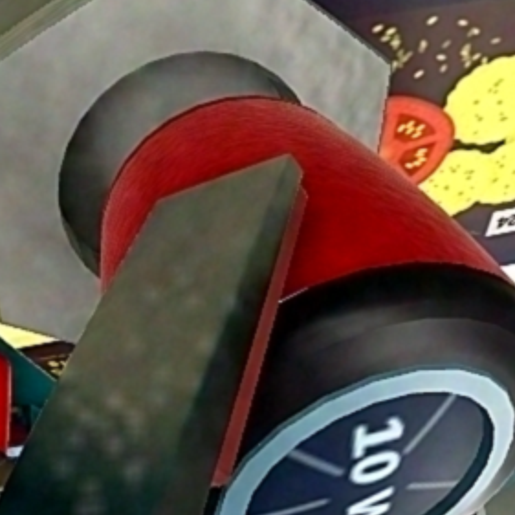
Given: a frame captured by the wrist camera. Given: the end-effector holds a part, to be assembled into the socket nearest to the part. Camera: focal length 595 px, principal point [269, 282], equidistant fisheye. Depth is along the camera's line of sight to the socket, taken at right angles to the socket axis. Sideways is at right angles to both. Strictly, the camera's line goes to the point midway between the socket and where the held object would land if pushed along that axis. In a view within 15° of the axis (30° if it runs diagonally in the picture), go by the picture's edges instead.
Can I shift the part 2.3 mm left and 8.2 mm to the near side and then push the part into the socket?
Not yet. Tilt the part's back end 6 deg right and 5 deg to the far side, pivoting on its leading end. Then make that move, and push it straight in.
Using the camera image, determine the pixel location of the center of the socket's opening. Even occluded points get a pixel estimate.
[196, 186]
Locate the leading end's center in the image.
[240, 227]
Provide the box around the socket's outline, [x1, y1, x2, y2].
[58, 52, 318, 301]
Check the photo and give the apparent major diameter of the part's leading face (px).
271 px
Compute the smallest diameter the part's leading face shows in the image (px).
234 px
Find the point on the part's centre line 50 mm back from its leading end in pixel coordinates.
[298, 341]
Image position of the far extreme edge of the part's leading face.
[304, 311]
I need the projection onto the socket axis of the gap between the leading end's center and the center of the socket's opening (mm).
18.0 mm
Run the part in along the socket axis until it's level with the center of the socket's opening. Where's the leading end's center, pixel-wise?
[217, 200]
